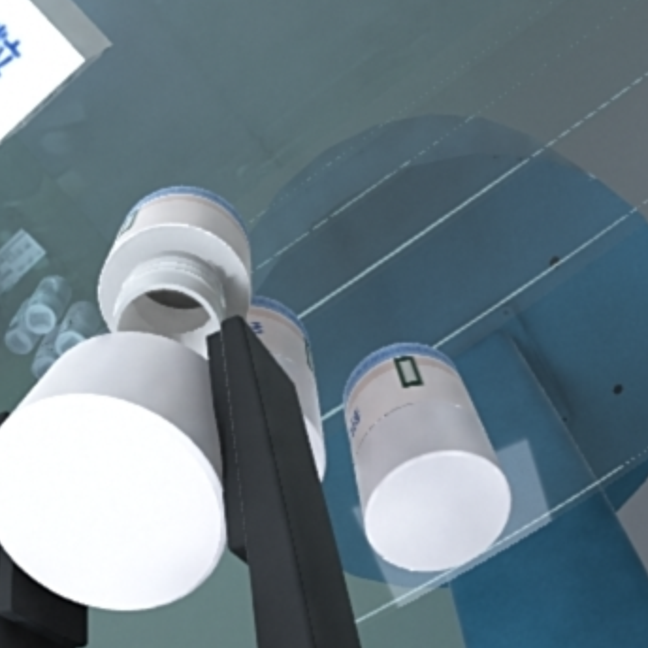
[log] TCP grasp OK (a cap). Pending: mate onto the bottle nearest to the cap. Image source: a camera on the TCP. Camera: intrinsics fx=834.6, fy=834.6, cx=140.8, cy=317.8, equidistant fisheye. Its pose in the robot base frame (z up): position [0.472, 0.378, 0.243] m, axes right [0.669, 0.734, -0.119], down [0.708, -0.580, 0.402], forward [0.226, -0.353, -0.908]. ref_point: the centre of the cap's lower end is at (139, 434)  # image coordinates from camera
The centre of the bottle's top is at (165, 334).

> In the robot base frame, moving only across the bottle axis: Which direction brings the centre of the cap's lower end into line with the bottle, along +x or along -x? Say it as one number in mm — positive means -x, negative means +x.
-2.5
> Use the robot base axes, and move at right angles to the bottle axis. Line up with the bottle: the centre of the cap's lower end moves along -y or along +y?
-y
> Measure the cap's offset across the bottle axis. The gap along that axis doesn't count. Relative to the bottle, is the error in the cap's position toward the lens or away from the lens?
Toward the lens
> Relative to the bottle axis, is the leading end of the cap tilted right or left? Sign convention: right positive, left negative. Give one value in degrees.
8
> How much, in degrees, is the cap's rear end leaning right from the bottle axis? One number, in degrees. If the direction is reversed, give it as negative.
-8
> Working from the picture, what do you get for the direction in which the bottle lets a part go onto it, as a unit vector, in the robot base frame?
[0.00, 0.00, -1.00]
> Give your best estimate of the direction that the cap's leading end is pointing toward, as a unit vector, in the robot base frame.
[0.12, 0.06, -0.99]
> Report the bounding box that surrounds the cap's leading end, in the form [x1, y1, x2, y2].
[35, 331, 249, 526]
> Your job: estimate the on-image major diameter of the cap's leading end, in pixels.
220 px
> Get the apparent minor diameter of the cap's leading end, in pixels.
187 px
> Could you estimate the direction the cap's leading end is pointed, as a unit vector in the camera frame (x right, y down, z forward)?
[0.24, -0.34, 0.91]
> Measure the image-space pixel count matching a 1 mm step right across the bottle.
4.2
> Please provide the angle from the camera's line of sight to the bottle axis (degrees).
25 degrees
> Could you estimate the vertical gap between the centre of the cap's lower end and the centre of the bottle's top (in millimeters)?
50.3 mm
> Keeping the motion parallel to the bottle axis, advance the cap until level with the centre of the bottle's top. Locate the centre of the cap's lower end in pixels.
(165, 322)
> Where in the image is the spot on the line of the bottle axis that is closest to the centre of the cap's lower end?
(140, 449)
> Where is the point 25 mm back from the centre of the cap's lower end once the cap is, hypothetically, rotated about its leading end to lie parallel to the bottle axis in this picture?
(120, 517)
